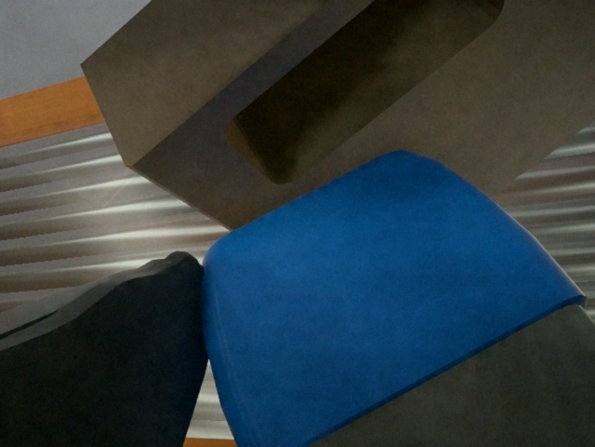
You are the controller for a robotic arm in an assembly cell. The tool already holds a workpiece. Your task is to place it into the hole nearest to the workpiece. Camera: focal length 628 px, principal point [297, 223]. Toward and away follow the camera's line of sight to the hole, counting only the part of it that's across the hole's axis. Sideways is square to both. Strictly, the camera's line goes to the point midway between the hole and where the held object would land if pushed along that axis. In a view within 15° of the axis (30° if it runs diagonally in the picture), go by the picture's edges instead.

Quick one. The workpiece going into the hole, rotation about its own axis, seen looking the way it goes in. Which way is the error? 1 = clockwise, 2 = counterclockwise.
1
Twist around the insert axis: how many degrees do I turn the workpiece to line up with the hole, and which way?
17°, counterclockwise
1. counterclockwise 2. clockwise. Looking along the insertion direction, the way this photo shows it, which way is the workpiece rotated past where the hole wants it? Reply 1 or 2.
2
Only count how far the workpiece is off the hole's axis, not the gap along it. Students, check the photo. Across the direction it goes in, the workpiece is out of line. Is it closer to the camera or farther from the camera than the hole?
Farther
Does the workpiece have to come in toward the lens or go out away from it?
in
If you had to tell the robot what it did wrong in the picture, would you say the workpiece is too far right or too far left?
I'd say it's too far left.
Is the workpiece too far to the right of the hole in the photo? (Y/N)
N
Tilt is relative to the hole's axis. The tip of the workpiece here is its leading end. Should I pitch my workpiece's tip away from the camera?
No.
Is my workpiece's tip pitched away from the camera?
Yes.
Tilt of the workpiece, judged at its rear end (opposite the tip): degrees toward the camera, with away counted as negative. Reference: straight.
6°
